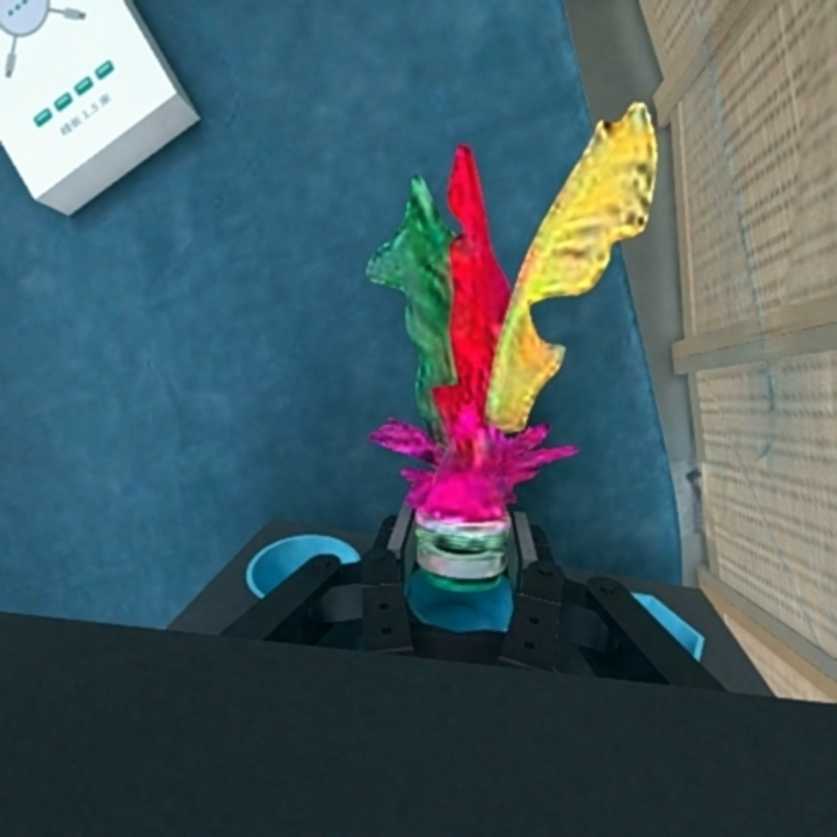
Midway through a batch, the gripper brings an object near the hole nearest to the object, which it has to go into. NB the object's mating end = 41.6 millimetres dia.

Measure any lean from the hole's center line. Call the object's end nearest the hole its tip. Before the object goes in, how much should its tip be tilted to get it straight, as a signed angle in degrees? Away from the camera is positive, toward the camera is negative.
+15°
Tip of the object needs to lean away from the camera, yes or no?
Yes
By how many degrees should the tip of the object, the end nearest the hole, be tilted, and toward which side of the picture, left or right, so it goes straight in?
5° to the left
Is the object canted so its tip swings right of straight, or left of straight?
Right
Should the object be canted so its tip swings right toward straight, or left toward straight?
Left
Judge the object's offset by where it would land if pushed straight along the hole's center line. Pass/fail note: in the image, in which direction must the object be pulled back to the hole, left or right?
Right
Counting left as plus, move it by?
-2.8 mm
